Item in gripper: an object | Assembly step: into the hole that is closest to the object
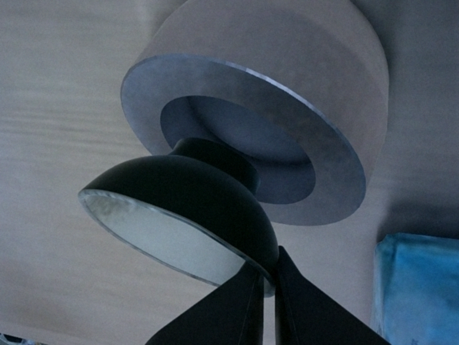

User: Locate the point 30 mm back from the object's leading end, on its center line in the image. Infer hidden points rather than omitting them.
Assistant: (181, 238)

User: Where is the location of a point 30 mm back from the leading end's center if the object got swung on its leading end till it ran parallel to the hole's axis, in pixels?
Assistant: (179, 235)

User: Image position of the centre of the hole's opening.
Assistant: (234, 156)

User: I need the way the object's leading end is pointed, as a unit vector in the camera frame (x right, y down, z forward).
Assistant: [0.40, -0.83, 0.39]

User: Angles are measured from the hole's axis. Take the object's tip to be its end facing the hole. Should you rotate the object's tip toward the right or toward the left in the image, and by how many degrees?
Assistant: Toward the right, 2°

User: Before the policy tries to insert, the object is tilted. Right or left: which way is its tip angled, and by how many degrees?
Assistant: Left, 2 degrees

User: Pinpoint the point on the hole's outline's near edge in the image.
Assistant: (258, 113)

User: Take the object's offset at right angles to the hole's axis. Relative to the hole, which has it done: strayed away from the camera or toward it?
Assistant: toward

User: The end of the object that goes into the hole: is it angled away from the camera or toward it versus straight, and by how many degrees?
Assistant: Toward the camera, 3°

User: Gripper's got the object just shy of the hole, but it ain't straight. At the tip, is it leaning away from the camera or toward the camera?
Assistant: Toward

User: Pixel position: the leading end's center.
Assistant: (217, 165)

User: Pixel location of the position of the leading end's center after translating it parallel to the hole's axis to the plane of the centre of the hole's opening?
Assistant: (228, 145)
